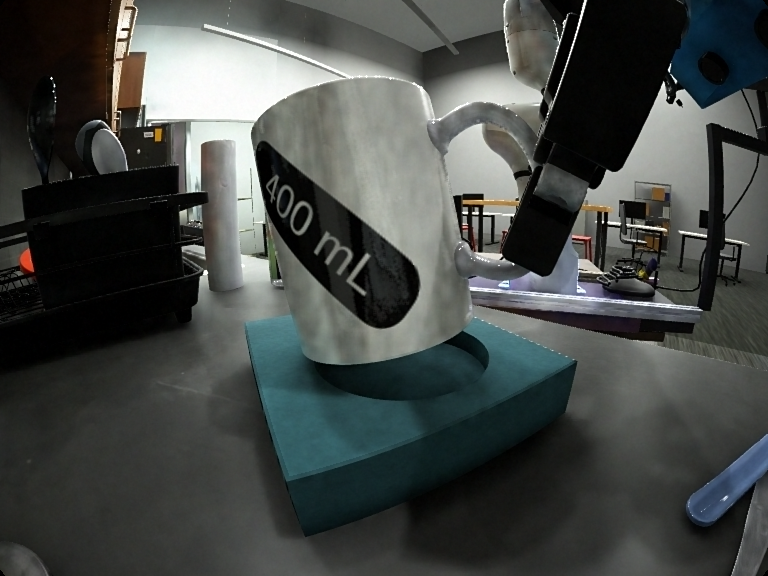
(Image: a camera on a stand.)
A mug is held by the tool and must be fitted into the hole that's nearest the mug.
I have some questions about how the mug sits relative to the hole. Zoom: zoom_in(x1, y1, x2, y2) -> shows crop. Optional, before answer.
zoom_in(220, 20, 680, 480)
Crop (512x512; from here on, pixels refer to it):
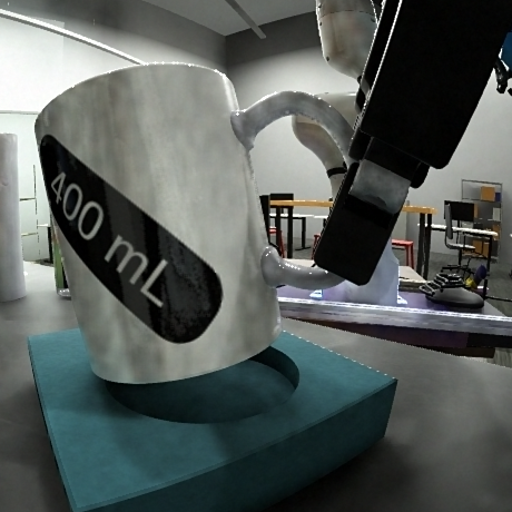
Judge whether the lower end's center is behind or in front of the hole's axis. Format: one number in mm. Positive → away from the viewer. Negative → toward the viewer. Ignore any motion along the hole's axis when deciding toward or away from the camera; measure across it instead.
2.0
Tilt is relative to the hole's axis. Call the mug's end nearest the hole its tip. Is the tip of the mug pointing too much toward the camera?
Yes
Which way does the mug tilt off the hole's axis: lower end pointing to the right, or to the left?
right
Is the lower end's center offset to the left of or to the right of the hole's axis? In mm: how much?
left, 6.8 mm
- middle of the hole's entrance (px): [202, 369]
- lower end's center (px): [186, 344]
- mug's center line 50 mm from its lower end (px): [161, 230]
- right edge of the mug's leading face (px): [279, 324]
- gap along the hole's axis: 11.4 mm
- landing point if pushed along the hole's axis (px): [186, 367]
